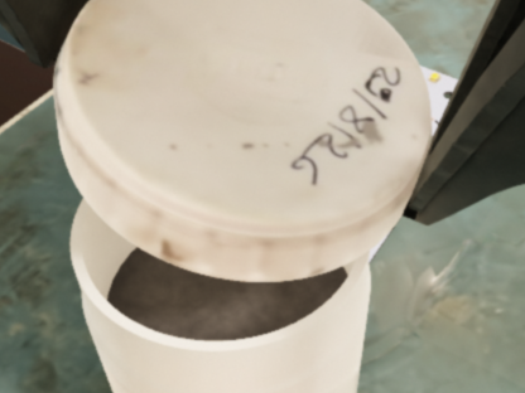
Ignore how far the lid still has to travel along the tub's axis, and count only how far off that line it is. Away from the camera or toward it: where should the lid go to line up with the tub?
Toward it
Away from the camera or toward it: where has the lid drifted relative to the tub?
Away from it
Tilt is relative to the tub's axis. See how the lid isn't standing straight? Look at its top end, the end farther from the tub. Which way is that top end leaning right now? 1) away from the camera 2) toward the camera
2
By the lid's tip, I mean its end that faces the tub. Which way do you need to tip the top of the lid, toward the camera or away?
away
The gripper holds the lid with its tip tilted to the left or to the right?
The tip is tilted to the left.
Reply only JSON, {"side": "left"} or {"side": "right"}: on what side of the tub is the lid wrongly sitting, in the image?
{"side": "right"}
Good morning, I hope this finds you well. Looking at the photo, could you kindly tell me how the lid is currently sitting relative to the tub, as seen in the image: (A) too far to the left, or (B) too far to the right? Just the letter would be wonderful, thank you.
B
